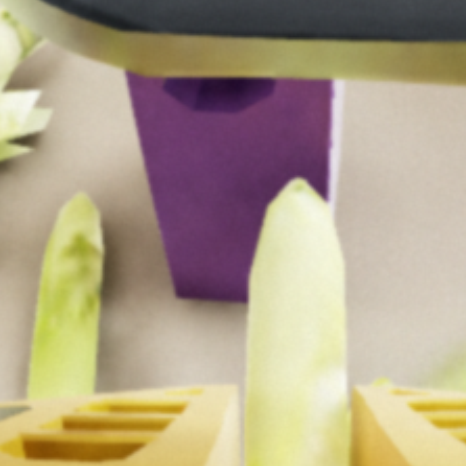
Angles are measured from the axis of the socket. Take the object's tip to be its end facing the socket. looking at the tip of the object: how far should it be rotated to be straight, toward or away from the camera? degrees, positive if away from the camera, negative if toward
+13°
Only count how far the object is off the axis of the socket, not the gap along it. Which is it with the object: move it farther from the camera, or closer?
Move it closer to the camera, 11.3 mm.
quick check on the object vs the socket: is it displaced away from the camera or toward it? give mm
away from the camera, 11.3 mm
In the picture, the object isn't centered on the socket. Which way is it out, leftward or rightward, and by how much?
Rightward, 14.5 mm
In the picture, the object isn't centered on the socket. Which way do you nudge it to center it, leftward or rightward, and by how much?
Leftward, 14.5 mm
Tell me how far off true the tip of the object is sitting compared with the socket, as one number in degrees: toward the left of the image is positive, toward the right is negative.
7°
